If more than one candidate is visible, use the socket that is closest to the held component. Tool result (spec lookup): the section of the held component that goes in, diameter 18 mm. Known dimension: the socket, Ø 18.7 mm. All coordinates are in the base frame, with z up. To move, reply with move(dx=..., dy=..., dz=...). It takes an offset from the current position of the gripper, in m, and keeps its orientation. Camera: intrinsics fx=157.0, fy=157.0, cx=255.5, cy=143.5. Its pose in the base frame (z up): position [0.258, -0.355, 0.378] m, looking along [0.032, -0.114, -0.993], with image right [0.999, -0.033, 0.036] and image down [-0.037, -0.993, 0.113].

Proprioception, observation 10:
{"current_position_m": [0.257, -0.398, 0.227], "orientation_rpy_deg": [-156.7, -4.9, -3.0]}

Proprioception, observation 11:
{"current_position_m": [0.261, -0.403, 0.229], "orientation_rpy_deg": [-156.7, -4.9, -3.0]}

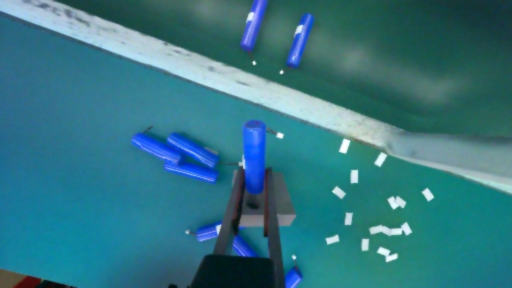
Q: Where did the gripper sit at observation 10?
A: [0.257, -0.398, 0.227]
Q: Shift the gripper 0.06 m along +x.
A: move(dx=0.060, dy=0.000, dz=0.000)
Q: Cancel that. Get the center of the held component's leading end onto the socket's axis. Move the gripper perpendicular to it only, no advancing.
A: move(dx=0.002, dy=-0.001, dz=0.001)
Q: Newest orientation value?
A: [-156.7, -4.9, -3.0]
